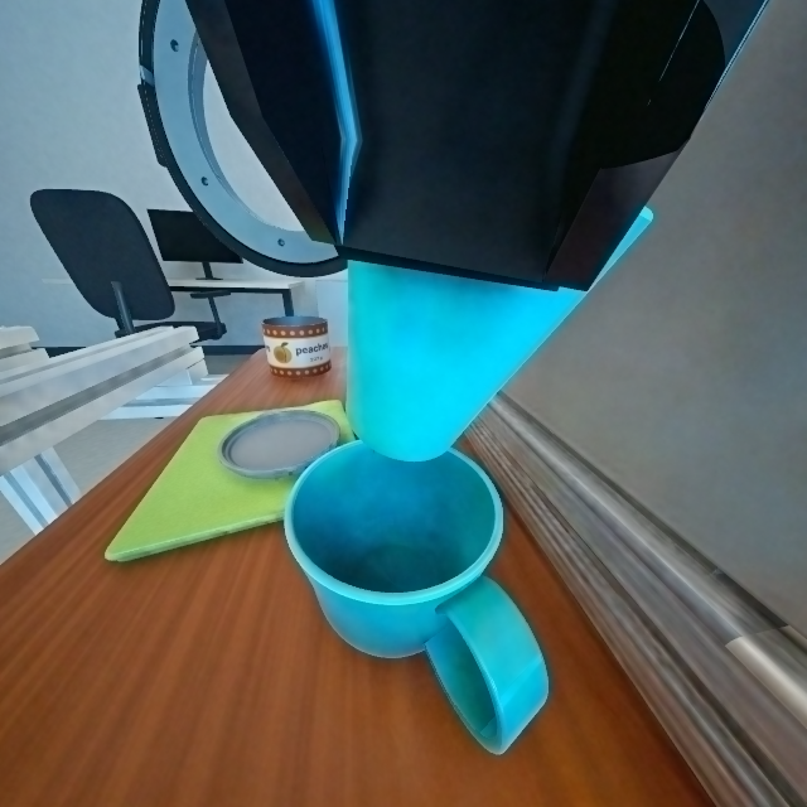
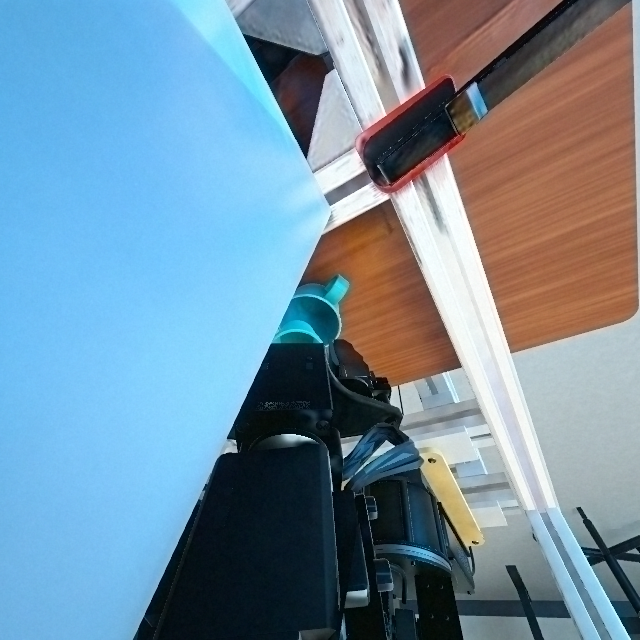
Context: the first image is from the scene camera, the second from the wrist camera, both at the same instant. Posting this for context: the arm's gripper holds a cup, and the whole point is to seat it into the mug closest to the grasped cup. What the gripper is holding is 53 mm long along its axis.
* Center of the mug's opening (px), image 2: [308, 324]
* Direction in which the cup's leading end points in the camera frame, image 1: [-0.26, 0.70, 0.66]
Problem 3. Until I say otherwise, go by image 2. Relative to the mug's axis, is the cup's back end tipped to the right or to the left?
Right
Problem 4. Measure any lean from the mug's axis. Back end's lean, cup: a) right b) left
a
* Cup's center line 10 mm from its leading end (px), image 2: [296, 341]
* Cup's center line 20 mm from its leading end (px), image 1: [425, 355]
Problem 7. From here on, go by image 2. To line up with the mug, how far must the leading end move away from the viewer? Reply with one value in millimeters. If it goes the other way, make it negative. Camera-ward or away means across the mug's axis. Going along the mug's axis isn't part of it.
-2
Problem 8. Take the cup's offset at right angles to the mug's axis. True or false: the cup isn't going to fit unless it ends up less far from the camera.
True
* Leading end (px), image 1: [402, 416]
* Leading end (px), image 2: [297, 337]
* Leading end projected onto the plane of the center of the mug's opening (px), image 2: [301, 324]
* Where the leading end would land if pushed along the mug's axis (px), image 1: [400, 476]
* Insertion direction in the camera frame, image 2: [0.13, -0.52, 0.84]
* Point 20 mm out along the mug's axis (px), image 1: [396, 428]
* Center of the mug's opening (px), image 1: [395, 489]
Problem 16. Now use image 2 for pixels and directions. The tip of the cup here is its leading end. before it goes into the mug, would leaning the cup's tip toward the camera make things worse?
no
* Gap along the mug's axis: 20 mm
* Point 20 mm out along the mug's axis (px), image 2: [304, 337]
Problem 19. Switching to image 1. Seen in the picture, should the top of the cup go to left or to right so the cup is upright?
left
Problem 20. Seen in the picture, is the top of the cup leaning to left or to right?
right
